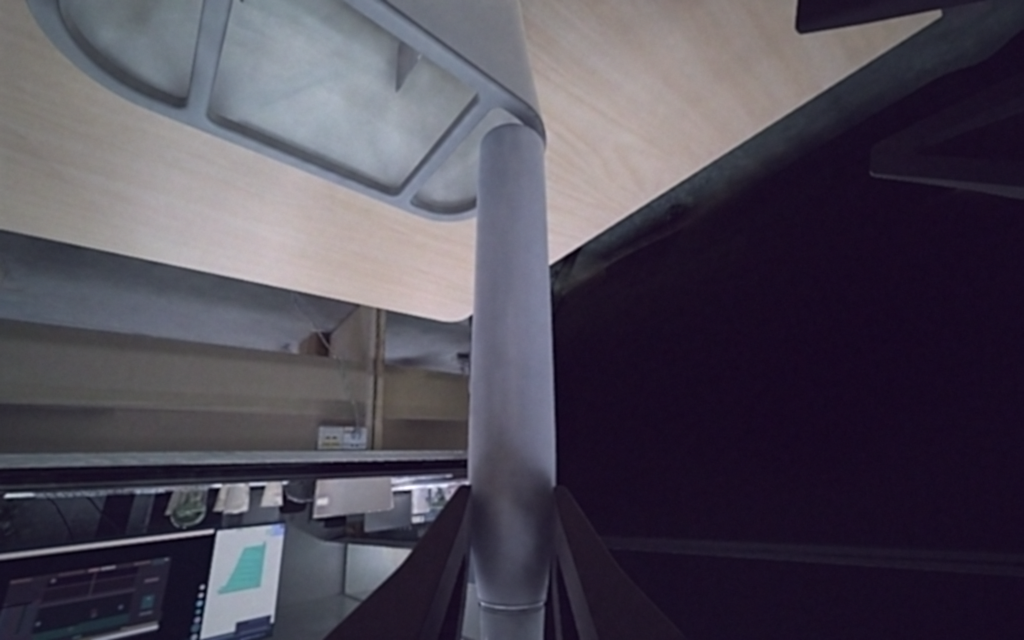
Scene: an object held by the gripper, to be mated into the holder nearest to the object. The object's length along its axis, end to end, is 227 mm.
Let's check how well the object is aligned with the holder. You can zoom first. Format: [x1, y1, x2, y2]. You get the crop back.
[330, 0, 790, 460]
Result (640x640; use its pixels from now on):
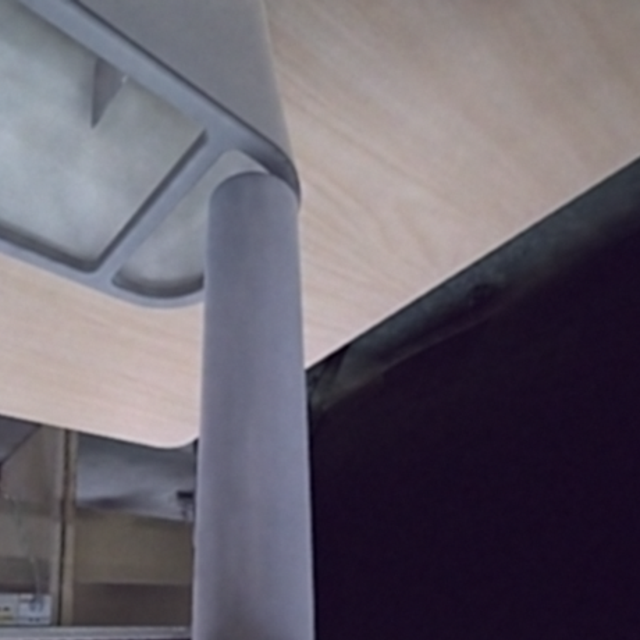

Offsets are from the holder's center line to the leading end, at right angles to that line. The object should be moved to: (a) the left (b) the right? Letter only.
a

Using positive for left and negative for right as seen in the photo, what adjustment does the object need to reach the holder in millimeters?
+16.2 mm

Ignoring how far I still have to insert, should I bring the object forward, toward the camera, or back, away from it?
I should bring it back.

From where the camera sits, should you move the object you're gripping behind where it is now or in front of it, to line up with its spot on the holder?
Behind

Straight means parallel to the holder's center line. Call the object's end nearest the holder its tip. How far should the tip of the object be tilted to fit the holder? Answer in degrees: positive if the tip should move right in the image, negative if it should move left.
-5°

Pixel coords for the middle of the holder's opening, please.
(200, 244)

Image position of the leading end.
(252, 205)

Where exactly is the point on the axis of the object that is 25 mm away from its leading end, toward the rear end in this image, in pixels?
(252, 279)

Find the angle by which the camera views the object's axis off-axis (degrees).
44

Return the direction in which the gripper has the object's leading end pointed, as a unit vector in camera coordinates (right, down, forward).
[0.00, -0.92, 0.38]

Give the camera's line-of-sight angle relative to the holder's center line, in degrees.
48

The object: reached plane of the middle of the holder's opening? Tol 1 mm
no

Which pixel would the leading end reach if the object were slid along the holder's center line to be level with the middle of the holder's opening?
(251, 190)
